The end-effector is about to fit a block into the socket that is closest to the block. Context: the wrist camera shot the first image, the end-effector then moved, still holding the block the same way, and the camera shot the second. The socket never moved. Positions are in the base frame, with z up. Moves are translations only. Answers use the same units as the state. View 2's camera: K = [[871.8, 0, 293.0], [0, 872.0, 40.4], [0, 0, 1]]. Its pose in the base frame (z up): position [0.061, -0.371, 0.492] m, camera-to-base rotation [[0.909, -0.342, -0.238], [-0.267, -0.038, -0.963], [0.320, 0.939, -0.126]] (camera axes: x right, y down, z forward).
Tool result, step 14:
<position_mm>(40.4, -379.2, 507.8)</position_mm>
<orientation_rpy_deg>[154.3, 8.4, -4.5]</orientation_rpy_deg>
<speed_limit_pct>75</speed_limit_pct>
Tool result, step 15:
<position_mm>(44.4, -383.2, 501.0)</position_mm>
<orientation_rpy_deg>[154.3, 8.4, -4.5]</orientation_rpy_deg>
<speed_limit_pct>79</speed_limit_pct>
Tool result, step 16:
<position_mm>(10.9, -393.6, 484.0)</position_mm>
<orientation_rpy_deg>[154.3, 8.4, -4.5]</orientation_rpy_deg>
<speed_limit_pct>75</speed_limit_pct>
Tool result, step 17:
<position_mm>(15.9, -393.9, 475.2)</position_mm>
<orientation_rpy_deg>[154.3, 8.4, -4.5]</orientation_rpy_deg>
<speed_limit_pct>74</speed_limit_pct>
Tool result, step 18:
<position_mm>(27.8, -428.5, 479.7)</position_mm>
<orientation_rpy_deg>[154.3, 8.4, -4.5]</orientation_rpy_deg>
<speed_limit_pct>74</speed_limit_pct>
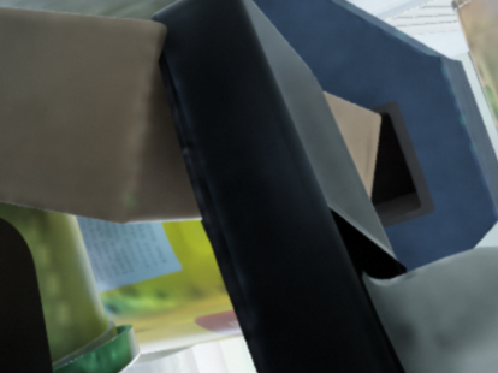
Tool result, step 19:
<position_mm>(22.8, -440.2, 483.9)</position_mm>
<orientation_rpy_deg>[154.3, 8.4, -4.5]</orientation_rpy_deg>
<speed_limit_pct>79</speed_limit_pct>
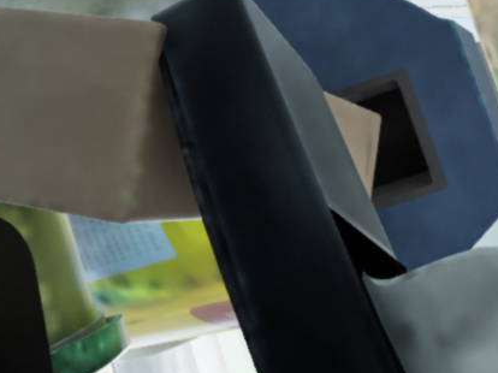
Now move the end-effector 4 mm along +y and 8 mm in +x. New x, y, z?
(30.8, -436.2, 483.9)
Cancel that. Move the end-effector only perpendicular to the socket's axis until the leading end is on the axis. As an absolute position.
(25.6, -440.2, 486.7)
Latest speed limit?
79%
